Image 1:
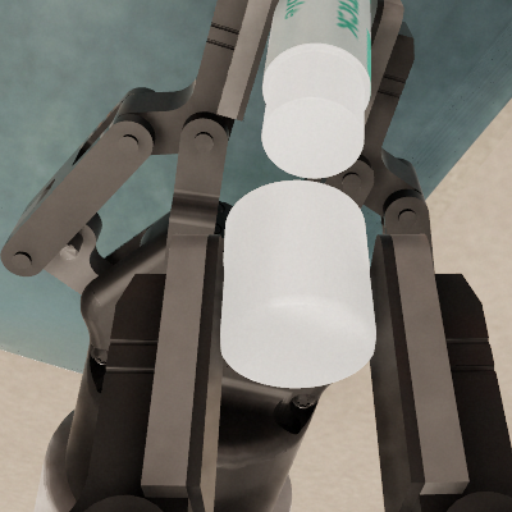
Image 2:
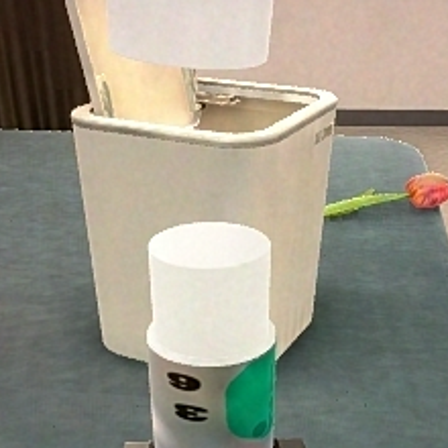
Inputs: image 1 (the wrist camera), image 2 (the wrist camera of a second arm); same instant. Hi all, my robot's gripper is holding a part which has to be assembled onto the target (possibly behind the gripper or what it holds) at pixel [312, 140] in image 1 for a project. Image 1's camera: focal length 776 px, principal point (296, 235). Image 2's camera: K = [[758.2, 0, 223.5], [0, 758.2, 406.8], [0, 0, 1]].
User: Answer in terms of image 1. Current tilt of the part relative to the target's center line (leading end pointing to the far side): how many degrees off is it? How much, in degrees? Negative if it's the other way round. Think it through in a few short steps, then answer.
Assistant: Leading end at (295, 229)
20 mm back along its center line: (297, 327)
If it were straight, that would be at (287, 324)
The difference has a component of 2.1 px to the far side
At about 4.02 px/mm, that's 2.1 / 4.02 = 0.5 mm
Its rear end leans asin(0.5 / 20) = 1° that way, so its leading end points to the near side
Final answer: -1
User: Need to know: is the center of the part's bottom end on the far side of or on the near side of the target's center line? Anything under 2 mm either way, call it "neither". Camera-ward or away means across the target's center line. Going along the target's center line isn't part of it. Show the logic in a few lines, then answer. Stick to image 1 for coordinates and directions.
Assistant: Image 1: leading end at (295, 229), target at (312, 140)
Image 2: leading end at (187, 52), target at (209, 242)
Let g be the gap along the axis, d the offset away from image 1's camera, and s the offset to the right in image 1
s ≈ -1.9 mm
In image 1 it looks 15.0 mm out along the axis: 0.63 g + 0.77 d + 0.01 s = 15.0
In image 2 it looks 27.4 mm out along the axis: 0.93 g - 0.36 d + 0.09 s = 27.4
Solving: g = 28.2 mm, d = -3.6 mm
Final answer: near side
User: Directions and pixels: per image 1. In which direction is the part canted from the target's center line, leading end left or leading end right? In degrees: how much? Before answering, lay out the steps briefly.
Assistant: Leading end at (295, 229)
20 mm back along its center line: (297, 327)
If it were straight, that would be at (287, 324)
The difference has a component of 10.8 px right
At about 6.62 px/mm, that's 10.8 / 6.62 = 1.6 mm
Its rear end leans asin(1.6 / 20) = 5° that way, so its leading end points left
Final answer: 5 degrees left
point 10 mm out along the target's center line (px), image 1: (310, 174)
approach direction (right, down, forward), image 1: [0.06, -0.72, 0.69]
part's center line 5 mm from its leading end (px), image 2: (189, 14)
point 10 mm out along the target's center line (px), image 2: (208, 182)
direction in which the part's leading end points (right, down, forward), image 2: [-0.08, 0.82, 0.56]
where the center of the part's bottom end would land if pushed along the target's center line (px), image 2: (193, 235)
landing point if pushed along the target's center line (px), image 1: (304, 125)
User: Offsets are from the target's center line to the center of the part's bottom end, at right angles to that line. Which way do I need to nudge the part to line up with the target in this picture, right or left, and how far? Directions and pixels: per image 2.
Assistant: Right, 2.7 mm
